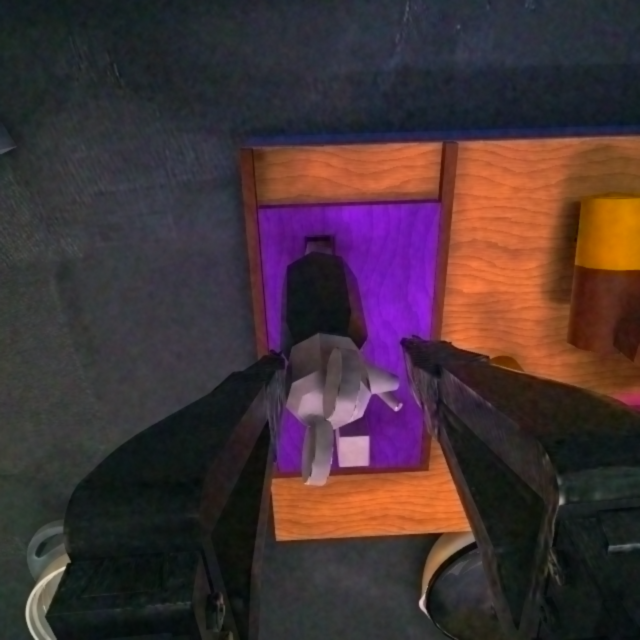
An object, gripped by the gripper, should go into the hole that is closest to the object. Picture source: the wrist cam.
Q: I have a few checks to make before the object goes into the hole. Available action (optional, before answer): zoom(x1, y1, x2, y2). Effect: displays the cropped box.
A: zoom(280, 220, 380, 320)
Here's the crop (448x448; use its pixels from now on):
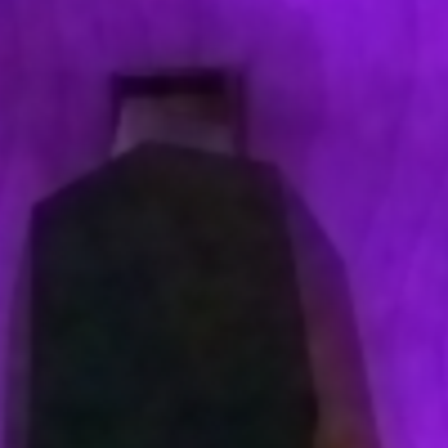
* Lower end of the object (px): [163, 143]
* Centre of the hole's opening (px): [181, 135]
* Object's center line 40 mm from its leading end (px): [184, 398]
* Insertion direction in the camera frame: [-0.04, -0.43, 0.90]
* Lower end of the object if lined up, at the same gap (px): [182, 140]
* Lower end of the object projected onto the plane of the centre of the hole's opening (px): [163, 138]
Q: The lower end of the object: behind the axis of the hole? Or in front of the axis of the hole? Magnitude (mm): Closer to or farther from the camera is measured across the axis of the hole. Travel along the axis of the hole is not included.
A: 0.0 mm
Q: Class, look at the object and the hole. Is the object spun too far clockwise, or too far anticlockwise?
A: clockwise
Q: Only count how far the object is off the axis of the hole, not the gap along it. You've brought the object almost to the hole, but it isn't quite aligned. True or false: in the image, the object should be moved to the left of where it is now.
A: False
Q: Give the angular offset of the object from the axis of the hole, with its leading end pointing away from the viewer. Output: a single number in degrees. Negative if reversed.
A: -11
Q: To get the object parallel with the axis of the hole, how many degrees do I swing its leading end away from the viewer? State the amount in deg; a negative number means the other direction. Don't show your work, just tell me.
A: 11
